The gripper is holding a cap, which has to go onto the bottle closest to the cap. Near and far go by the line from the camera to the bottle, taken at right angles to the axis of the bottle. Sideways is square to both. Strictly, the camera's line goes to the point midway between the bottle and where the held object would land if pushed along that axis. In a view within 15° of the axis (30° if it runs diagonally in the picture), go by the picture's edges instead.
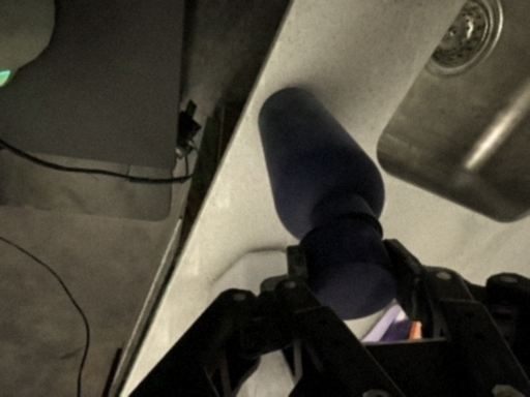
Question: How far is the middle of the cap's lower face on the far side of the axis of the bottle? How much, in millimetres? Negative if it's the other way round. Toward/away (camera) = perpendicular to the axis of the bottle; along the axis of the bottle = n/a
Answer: -7.4
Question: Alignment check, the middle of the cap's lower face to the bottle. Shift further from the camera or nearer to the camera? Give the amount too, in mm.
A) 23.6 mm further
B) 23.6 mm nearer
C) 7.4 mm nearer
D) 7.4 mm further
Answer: D
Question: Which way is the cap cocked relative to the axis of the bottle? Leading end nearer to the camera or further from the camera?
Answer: Nearer
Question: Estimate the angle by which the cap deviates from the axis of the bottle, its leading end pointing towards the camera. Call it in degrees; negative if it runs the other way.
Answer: 5
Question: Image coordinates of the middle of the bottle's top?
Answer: (349, 240)
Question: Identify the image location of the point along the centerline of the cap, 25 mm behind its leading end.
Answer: (349, 290)
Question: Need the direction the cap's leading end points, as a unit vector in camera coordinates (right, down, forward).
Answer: [-0.01, -0.61, 0.79]
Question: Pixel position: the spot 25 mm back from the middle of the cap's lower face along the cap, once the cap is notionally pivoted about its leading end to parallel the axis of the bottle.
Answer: (354, 285)
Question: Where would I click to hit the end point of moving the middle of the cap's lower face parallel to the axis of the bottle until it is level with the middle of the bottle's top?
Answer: (333, 235)
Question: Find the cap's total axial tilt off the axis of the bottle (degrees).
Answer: 9 degrees
